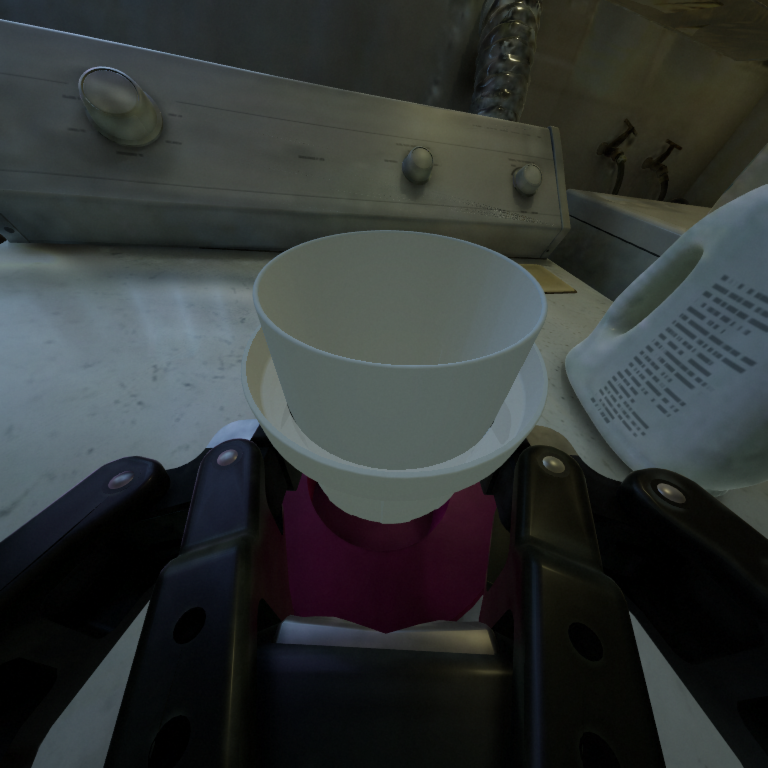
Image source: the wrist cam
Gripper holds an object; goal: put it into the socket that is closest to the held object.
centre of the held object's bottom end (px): (387, 442)
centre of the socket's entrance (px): (381, 469)
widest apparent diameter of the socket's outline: 146 px
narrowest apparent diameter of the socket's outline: 136 px
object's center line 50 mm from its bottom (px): (395, 333)
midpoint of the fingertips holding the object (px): (390, 381)
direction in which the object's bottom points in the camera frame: [-0.03, 0.70, 0.72]
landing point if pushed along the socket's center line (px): (378, 477)
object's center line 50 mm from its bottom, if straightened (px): (414, 334)

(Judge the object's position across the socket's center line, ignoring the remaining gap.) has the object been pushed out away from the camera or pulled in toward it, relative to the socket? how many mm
pulled in toward the camera, 4.5 mm

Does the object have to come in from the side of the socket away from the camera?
No

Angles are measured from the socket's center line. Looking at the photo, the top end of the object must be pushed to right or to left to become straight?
right

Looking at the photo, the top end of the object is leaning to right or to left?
left

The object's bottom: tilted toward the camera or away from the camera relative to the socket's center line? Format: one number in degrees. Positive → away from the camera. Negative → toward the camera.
1
